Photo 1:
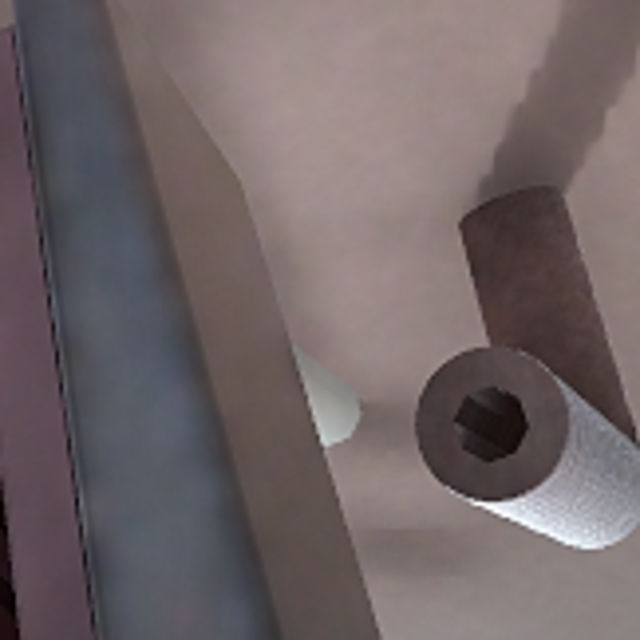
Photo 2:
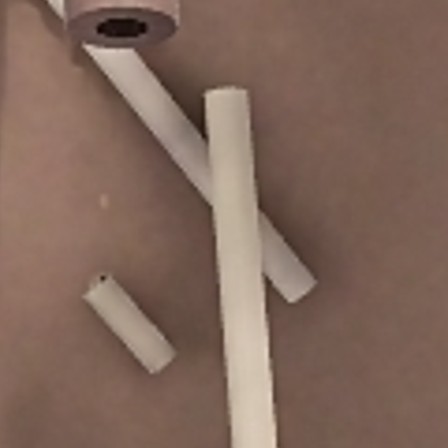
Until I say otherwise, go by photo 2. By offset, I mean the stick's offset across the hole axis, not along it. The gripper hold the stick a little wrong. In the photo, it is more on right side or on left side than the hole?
Right side
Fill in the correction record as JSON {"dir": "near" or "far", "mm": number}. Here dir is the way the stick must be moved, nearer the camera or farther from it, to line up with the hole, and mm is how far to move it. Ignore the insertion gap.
{"dir": "near", "mm": 2.9}
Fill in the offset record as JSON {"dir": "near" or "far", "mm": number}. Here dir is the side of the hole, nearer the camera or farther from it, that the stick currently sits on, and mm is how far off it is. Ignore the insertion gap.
{"dir": "far", "mm": 2.9}
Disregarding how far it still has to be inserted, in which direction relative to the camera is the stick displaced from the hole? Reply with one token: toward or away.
away
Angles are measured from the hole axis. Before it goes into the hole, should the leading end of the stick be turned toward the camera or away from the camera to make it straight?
away
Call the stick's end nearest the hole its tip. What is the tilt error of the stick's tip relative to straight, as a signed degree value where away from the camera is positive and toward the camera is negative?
-4°
